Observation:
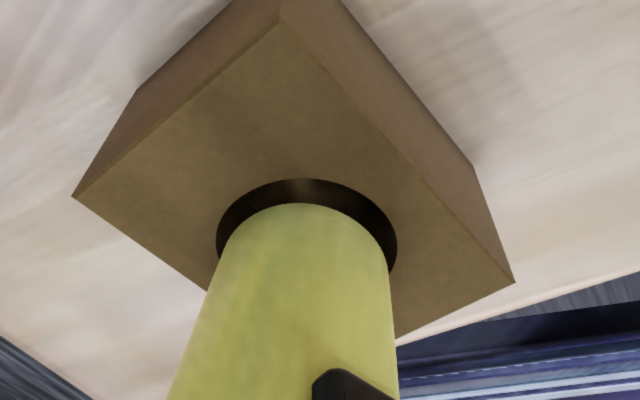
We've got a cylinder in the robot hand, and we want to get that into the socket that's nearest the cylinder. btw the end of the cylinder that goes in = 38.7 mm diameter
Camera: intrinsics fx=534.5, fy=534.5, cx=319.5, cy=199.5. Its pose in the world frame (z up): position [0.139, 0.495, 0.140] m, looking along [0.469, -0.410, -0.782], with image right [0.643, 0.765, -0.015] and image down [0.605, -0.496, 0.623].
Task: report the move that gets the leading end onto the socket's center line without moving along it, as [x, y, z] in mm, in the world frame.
[-2.5, 2.6, 0.0]
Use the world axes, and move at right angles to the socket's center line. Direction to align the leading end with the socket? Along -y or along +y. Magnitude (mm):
+y, 2.6 mm
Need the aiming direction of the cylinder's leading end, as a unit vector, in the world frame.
[0.15, -0.09, -0.98]
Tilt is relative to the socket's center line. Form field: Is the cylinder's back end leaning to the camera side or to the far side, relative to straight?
The back end leans 10° to the camera side.
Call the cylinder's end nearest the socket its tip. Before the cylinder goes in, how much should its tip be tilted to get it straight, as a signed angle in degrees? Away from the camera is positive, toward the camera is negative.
-10°
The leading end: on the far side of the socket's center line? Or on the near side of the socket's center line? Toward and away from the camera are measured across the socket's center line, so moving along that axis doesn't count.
Far side
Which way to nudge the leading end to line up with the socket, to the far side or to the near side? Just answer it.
Near side
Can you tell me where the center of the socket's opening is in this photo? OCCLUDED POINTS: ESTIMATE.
(306, 250)
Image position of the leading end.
(304, 275)
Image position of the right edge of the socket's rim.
(397, 255)
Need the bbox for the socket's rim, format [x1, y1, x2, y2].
[215, 178, 397, 308]
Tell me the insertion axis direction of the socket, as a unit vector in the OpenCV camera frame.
[0.01, -0.62, 0.78]
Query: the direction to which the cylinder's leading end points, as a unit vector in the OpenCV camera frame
[0.05, -0.48, 0.88]
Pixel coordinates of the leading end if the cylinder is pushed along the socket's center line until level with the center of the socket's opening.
(305, 261)
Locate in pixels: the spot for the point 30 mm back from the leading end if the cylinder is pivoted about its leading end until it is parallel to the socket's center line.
(298, 393)
